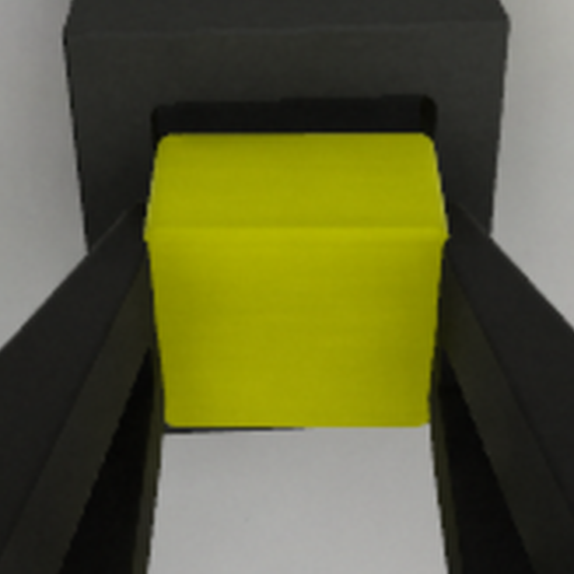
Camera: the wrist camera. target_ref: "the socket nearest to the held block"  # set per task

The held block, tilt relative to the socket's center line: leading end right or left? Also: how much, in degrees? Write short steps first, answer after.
Leading end at [295, 232]
10 mm back along its center line: [296, 301]
If it were straight, that would be at [301, 291]
The difference has a component of 6.4 px left
At about 9.93 px/mm, that's 6.4 / 9.93 = 0.6 mm
Its back end leans asin(0.6 / 10) = 3° that way, so its leading end points right
Final answer: right, 3 deg

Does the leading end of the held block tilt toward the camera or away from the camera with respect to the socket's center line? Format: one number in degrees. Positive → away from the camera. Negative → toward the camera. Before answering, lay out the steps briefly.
If it were straight, the held block would be seen about 36° from end-on
It's seen about 44° from end-on
Its back end leans 44 - 36 = 8° away from the camera, so its leading end points toward the camera
Final answer: -8

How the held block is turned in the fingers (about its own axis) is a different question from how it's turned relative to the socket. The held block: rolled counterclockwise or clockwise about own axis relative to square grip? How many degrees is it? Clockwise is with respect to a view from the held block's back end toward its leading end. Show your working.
Across its leading end, its midline runs from [166, 232] to [425, 231]
Square in the fingers, that would run from [166, 232] to [425, 231]
So it's rolled about 0°
Final answer: 0 deg
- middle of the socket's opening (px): [295, 218]
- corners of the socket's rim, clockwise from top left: [149, 104], [437, 94], [424, 320], [166, 331]
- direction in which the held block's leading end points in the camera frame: [0.01, -0.56, 0.83]
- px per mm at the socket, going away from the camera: 7.4
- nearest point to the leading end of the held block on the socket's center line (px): [296, 232]
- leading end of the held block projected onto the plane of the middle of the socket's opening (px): [294, 218]
